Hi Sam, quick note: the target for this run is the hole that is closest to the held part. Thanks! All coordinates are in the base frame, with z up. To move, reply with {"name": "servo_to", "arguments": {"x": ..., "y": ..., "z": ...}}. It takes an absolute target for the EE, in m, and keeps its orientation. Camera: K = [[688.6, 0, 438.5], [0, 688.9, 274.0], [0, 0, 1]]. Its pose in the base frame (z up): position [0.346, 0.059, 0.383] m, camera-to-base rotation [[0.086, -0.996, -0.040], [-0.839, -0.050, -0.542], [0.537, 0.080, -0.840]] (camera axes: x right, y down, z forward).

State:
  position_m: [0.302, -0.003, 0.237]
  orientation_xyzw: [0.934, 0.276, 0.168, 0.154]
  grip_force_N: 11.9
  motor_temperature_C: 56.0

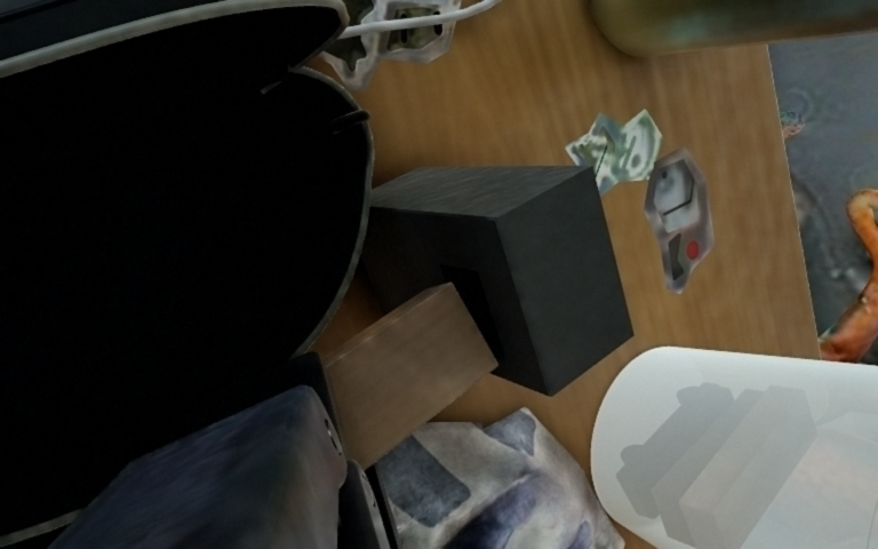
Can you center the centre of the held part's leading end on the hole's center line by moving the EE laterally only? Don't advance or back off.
{"name": "servo_to", "arguments": {"x": 0.302, "y": -0.003, "z": 0.232}}
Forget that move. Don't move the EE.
{"name": "servo_to", "arguments": {"x": 0.302, "y": -0.003, "z": 0.237}}
